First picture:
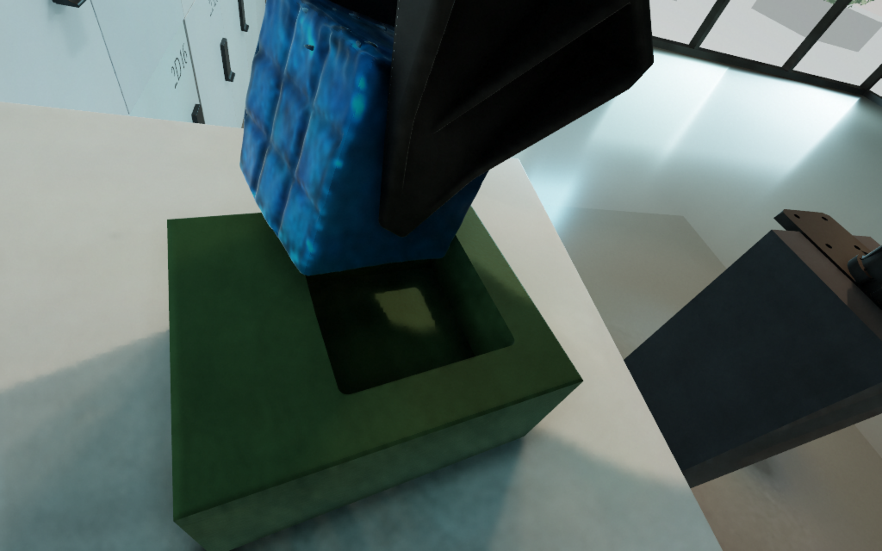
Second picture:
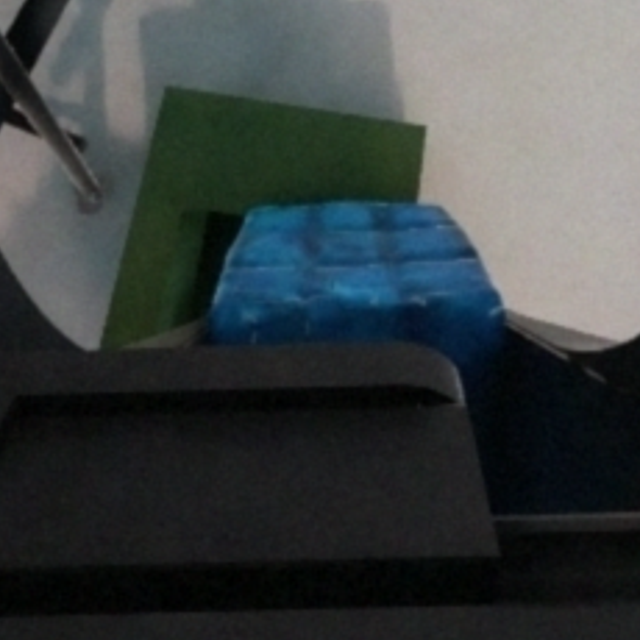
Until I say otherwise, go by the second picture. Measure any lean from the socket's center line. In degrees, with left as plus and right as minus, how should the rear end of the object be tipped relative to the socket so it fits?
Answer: +4.9°

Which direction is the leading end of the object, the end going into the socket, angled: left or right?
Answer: left

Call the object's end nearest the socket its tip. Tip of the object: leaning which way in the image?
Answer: Left

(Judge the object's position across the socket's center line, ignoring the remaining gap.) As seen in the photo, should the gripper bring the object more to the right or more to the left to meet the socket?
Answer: It should bring it more to the left.

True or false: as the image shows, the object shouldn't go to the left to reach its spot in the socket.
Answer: False

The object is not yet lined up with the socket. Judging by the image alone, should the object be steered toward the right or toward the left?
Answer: Toward the left

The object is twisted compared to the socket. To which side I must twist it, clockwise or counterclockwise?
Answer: Clockwise

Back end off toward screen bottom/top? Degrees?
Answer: Toward screen bottom, 15.3°

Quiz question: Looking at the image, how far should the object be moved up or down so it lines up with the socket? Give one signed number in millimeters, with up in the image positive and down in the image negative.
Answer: -10.2 mm

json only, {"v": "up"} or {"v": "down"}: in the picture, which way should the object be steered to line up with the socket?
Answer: {"v": "down"}

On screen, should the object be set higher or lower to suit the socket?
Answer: lower
